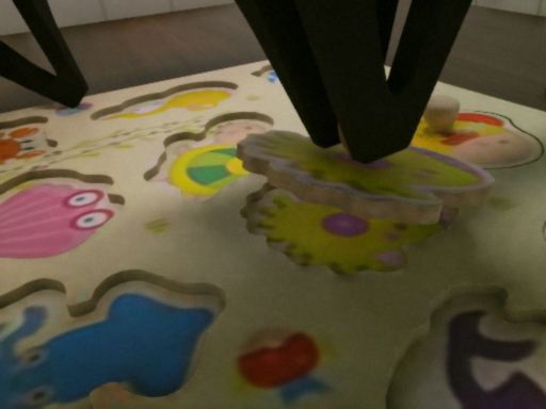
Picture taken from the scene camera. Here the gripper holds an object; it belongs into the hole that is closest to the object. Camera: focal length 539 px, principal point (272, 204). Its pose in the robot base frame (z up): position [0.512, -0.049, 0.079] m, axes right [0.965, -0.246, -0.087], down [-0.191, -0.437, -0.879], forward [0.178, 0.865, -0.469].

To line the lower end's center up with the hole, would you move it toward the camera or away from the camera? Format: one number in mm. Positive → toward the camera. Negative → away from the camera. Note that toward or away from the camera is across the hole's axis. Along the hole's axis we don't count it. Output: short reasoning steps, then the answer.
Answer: Lower end at (359, 174), hole at (345, 211)
Gap along the axis ≈ 19.2 mm
Pushed straight in, it lands at (360, 244)
Its miss has a component of 32.6 px toward the camera
Scale that way ≈ 1.95 px/mm
Offset = 32.6 / 1.95 = 16.7 mm
Answer: -16.7
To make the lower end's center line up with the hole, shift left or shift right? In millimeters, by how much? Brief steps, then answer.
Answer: Lower end at (359, 174), hole at (345, 211)
Gap along the axis ≈ 19.2 mm
Pushed straight in, it lands at (360, 244)
Its miss has a component of 14.8 px right
Scale that way ≈ 3.85 px/mm
Offset = 14.8 / 3.85 = 3.8 mm
Answer: left, 3.8 mm
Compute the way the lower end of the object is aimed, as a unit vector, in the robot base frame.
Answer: [-0.23, -0.10, -0.97]
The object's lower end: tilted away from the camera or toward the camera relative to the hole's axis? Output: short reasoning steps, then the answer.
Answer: If it were straight, the object would be seen about 65° from end-on
It's seen about 75° from end-on
Its upper end leans 75 - 65 = 10° away from the camera, so its lower end points toward the camera
Answer: toward
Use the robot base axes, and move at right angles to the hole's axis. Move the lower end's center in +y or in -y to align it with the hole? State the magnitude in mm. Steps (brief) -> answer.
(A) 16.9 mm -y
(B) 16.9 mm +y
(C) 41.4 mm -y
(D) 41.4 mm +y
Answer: Move right ≈ -3.9 mm, along [0.93, -0.36, 0.00]
Move away from the camera ≈ 16.7 mm, along [0.36, 0.93, 0.00]
y: -3.9 × -0.36 + 16.7 × 0.93 = 16.9 mm
Answer: B
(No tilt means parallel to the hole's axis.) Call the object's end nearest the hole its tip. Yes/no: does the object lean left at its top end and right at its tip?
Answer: no
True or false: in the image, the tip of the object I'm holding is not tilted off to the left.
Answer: False
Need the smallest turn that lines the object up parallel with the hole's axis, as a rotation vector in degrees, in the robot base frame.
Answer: [6, -14, 0]
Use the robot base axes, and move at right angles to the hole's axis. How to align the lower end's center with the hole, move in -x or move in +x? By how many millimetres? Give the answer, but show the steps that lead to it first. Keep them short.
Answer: Move right ≈ -3.9 mm, along [0.93, -0.36, 0.00]
Move away from the camera ≈ 16.7 mm, along [0.36, 0.93, 0.00]
x: -3.9 × 0.93 + 16.7 × 0.36 = 2.4 mm
Answer: +x, 2.4 mm
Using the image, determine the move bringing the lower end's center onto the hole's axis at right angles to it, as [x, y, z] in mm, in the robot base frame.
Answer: [2.4, 17.0, 0.0]
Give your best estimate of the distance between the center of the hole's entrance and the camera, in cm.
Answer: 15.0 cm
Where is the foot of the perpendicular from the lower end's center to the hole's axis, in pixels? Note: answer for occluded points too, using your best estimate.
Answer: (343, 147)
